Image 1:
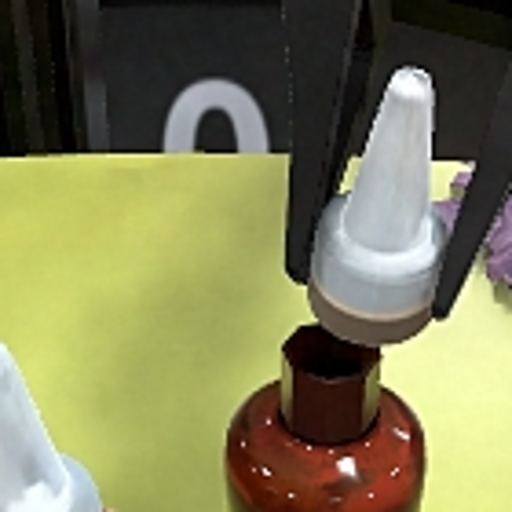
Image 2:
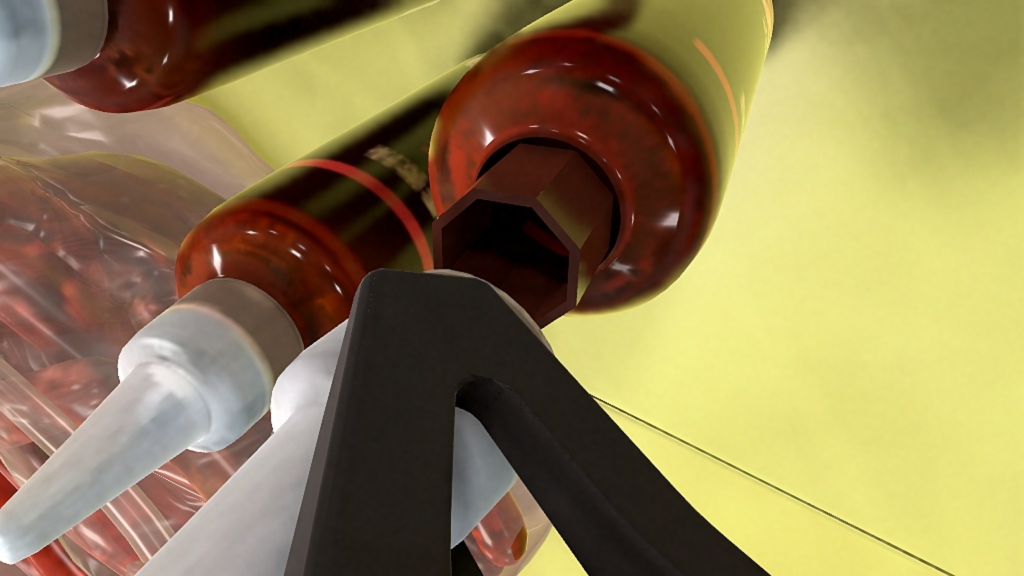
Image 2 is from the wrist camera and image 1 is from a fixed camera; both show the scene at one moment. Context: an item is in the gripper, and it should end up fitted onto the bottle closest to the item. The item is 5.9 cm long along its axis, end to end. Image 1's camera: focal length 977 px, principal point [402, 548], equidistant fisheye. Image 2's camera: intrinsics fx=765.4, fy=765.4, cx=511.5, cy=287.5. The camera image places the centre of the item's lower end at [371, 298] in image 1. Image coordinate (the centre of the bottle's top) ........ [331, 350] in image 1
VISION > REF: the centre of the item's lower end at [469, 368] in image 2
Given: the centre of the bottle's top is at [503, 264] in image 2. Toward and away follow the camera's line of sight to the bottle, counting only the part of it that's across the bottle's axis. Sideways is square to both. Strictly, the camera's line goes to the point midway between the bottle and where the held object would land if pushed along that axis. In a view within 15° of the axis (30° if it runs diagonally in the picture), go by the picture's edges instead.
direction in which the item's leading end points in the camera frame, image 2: [0.51, -0.41, 0.76]
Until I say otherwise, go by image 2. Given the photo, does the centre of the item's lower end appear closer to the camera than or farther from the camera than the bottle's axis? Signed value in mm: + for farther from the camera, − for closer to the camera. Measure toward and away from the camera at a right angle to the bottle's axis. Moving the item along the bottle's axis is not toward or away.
+7
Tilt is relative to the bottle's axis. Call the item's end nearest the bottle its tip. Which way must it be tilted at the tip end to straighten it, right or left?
left
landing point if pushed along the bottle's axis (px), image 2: [504, 317]
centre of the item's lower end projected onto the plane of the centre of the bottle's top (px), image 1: [367, 343]
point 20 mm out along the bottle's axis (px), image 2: [441, 342]
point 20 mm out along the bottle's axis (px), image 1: [336, 278]
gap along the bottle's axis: 13 mm
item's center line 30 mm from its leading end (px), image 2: [300, 518]
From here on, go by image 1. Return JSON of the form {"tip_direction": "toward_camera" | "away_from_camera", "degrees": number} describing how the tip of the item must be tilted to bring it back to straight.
{"tip_direction": "toward_camera", "degrees": 10}
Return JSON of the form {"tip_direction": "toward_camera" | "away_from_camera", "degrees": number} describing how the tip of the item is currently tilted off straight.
{"tip_direction": "away_from_camera", "degrees": 10}
